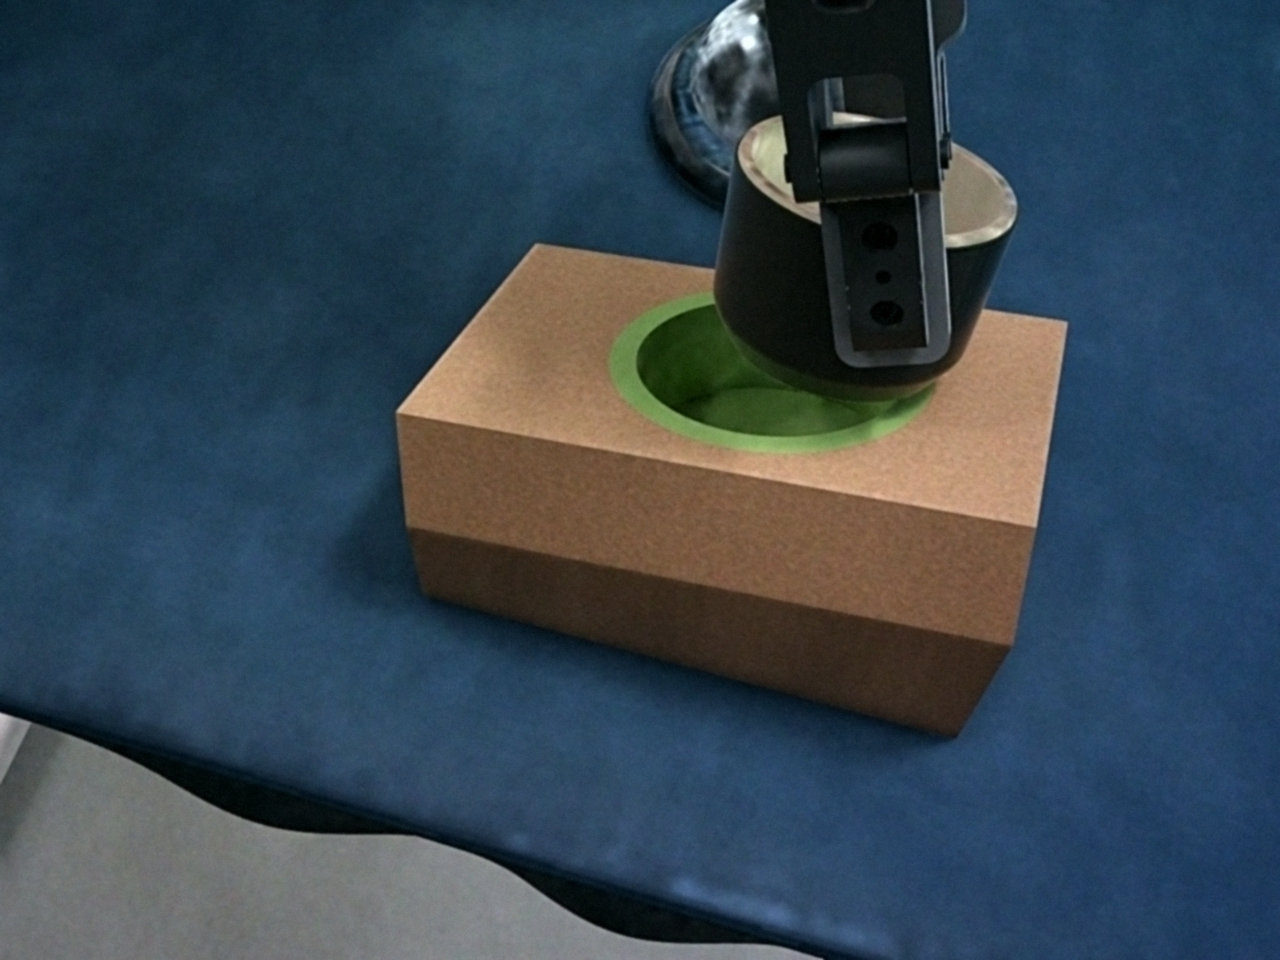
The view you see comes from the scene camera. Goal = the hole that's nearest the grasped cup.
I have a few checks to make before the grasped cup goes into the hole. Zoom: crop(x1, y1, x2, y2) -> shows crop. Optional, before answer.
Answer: crop(490, 60, 1270, 840)
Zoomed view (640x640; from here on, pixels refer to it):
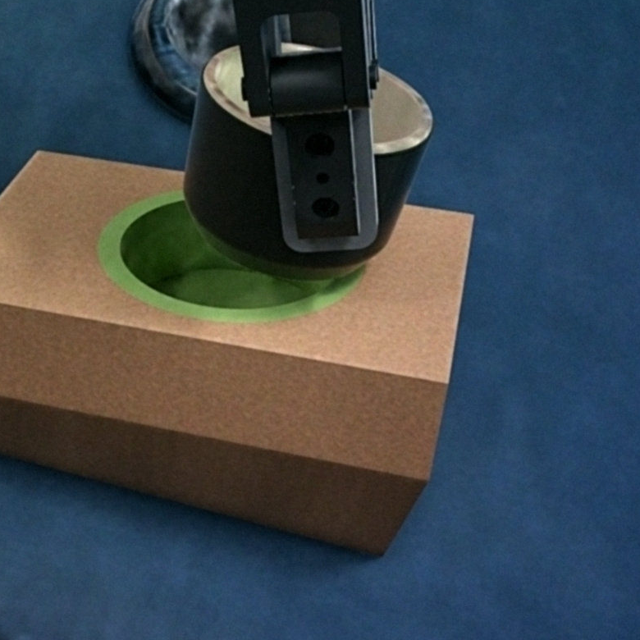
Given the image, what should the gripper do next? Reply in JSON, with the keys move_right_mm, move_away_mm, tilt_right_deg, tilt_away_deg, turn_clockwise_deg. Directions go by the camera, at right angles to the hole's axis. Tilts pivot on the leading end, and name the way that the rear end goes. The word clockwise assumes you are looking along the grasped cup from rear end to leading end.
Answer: {"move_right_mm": -12.9, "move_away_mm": 1.0, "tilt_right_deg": -9, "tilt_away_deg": 1, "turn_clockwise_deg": 0}
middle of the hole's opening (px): [230, 248]
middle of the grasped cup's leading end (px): [279, 232]
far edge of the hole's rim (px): [236, 197]
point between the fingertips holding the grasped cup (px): [335, 172]
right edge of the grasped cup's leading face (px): [368, 250]
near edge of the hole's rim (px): [223, 308]
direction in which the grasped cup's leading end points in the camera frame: [-0.16, 0.79, 0.59]
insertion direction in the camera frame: [-0.01, 0.82, 0.57]
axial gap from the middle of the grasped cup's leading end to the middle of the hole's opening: 6.9 mm
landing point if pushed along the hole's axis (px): [277, 254]
